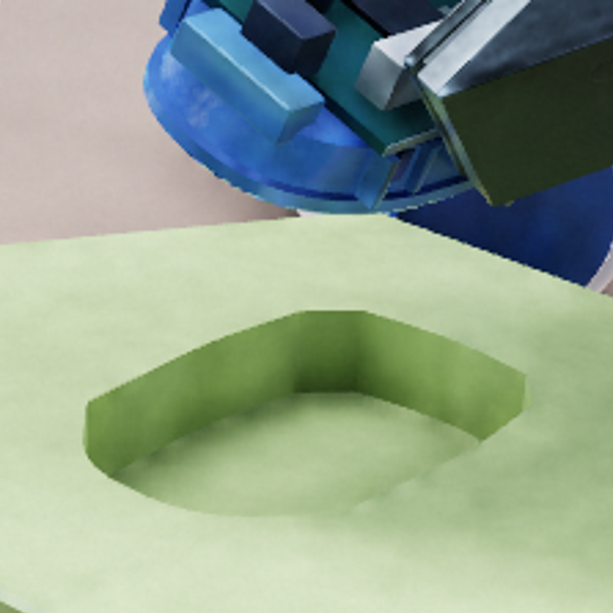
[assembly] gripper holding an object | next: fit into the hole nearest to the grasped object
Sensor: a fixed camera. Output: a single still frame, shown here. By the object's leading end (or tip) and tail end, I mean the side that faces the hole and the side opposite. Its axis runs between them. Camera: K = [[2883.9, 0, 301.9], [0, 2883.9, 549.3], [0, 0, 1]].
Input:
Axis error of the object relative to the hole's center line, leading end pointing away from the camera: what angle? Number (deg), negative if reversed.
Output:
13
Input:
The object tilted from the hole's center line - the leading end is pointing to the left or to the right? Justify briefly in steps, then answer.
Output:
Leading end at (337, 113)
10 mm back along its center line: (373, 32)
If it were straight, that would be at (344, 16)
The difference has a component of 29.9 px to the right
At about 10.26 px/mm, that's 29.9 / 10.26 = 2.9 mm
Its tail end leans asin(2.9 / 10) = 17° that way, so its leading end points to the left
=> left
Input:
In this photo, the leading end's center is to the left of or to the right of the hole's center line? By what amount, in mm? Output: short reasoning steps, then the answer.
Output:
Leading end at (337, 113), hole at (302, 410)
Gap along the axis ≈ 31.8 mm
Pushed straight in, it lands at (316, 399)
Its miss has a component of 12.8 px to the right
Scale that way ≈ 9.59 px/mm
Offset = 12.8 / 9.59 = 1.3 mm
=> 1.3 mm right
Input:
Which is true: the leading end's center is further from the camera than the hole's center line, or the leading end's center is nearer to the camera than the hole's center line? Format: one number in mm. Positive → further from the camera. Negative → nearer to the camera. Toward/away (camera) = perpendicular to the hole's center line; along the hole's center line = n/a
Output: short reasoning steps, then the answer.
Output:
Leading end at (337, 113), hole at (302, 410)
Gap along the axis ≈ 31.8 mm
Pushed straight in, it lands at (316, 399)
Its miss has a component of 12.1 px further from the camera
Scale that way ≈ 4.25 px/mm
Offset = 12.1 / 4.25 = 2.8 mm
=> 2.8
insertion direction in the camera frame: [-0.06, 0.87, 0.49]
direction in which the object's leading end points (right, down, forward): [-0.34, 0.69, 0.64]
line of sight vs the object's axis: 58°
